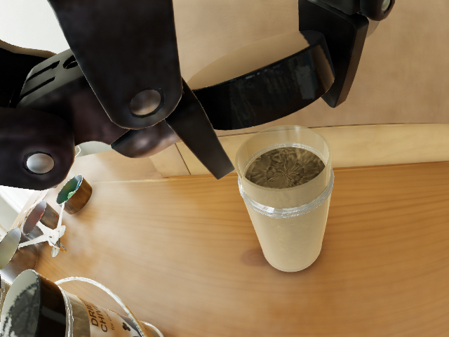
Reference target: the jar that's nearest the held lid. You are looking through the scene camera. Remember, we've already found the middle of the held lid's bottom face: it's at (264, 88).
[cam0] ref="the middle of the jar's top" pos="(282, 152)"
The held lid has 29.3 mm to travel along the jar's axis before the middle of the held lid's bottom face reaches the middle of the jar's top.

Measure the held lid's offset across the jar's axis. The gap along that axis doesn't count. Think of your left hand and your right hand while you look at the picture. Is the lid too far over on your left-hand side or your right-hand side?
It's too far over on the left-hand side.
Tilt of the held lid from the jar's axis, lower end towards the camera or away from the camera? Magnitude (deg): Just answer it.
Towards, 2.0 deg
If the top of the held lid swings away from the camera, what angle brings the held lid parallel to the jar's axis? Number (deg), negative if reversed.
-2.0
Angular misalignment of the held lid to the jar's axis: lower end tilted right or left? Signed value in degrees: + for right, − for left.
9.2
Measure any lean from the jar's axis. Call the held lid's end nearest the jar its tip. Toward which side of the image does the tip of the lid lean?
Right
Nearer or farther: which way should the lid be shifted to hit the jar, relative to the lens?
Farther
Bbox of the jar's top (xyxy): [235, 124, 332, 191]
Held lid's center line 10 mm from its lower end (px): (252, 60)
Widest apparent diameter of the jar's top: 98 px
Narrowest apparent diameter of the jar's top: 66 px
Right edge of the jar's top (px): (330, 145)
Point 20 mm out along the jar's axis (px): (275, 109)
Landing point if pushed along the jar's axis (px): (278, 156)
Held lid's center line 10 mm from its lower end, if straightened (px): (257, 58)
